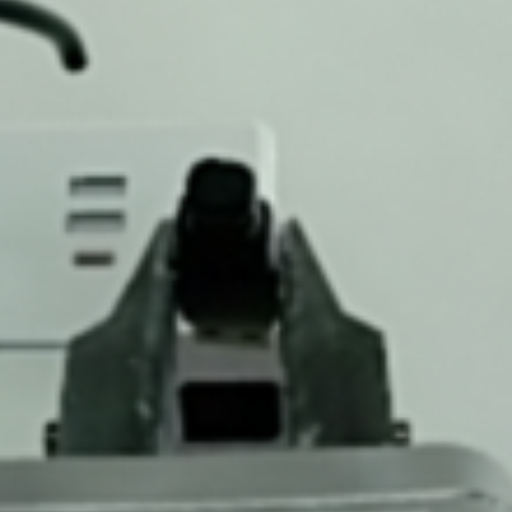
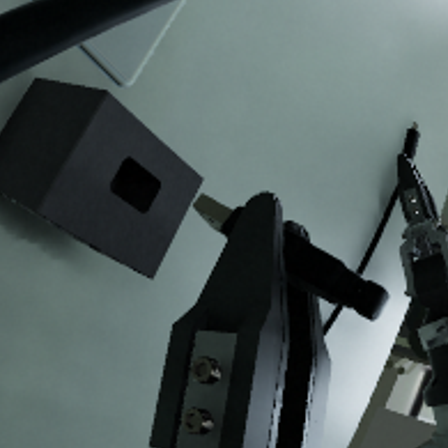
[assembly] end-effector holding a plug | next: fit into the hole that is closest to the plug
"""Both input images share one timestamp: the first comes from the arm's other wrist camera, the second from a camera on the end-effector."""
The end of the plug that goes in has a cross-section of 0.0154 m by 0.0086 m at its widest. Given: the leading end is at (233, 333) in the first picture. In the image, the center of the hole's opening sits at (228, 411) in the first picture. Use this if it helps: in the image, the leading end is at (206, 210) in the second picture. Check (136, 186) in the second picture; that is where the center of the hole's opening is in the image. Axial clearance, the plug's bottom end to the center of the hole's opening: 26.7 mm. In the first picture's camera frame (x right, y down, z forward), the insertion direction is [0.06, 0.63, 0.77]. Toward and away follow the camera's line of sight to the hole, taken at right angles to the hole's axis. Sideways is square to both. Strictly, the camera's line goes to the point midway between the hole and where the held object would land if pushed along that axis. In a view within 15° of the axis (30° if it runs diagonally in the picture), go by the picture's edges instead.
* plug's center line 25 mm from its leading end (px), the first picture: (228, 272)
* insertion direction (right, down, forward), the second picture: [-0.80, -0.11, 0.59]
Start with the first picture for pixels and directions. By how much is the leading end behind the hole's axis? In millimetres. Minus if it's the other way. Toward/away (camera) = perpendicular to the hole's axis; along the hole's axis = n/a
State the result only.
0
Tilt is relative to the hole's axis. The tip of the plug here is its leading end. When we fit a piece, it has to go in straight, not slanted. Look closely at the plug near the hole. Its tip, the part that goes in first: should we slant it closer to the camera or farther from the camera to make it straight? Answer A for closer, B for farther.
A
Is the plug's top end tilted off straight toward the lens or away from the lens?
Toward the lens, 9 degrees.
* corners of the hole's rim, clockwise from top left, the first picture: (175, 382), (281, 380), (283, 440), (174, 442)
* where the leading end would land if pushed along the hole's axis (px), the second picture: (140, 187)
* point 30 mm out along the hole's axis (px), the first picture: (222, 324)
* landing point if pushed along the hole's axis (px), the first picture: (238, 409)
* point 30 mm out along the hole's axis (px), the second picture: (212, 212)
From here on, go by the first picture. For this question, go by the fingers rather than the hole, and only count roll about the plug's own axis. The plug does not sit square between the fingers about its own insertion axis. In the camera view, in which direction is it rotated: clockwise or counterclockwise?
Clockwise
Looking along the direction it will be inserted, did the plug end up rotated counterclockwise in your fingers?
No
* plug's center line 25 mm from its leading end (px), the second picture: (277, 250)
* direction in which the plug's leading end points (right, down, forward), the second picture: [-0.72, -0.24, 0.65]
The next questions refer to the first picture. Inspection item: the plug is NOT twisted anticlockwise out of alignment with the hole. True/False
True
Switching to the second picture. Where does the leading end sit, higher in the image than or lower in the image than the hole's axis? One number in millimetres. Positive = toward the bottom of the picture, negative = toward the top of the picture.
0
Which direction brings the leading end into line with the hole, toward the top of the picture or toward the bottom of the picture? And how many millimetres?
0 mm
